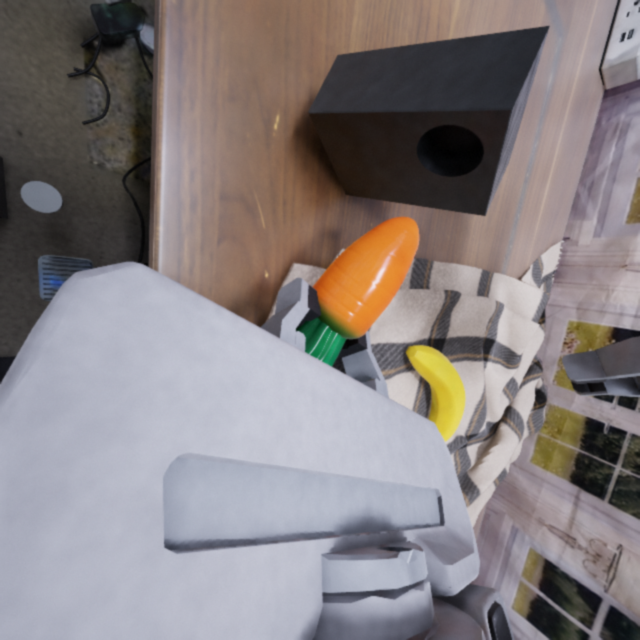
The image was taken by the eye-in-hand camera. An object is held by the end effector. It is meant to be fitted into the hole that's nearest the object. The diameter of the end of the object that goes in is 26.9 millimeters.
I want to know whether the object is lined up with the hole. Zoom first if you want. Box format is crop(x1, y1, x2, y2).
crop(250, 60, 590, 400)
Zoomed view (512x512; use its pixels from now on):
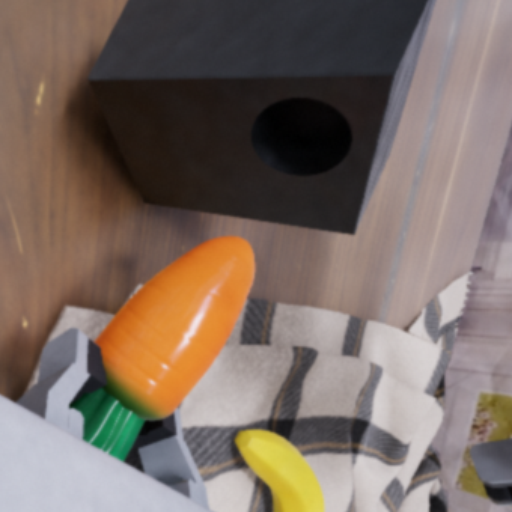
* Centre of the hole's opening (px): (298, 140)
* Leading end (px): (245, 241)
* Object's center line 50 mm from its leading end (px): (154, 351)
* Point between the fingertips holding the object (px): (116, 375)
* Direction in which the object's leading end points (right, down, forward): [0.63, -0.77, -0.12]
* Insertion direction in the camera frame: [0.43, -0.90, 0.08]
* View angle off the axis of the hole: 48.3°
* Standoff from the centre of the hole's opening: 29.7 mm
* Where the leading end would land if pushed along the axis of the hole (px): (278, 169)
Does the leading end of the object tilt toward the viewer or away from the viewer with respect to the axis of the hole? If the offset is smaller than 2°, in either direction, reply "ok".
Toward
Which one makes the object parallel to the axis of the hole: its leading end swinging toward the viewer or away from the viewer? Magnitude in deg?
Away, 9.0°
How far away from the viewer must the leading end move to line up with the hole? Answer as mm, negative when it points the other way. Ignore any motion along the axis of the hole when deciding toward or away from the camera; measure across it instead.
-14.7
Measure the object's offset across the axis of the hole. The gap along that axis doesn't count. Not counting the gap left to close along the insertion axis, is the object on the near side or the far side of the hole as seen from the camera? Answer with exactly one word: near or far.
far
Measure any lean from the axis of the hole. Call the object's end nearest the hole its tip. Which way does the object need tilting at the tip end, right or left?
Left
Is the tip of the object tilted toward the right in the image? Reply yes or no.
yes
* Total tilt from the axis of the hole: 17.8°
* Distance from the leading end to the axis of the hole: 14.9 mm
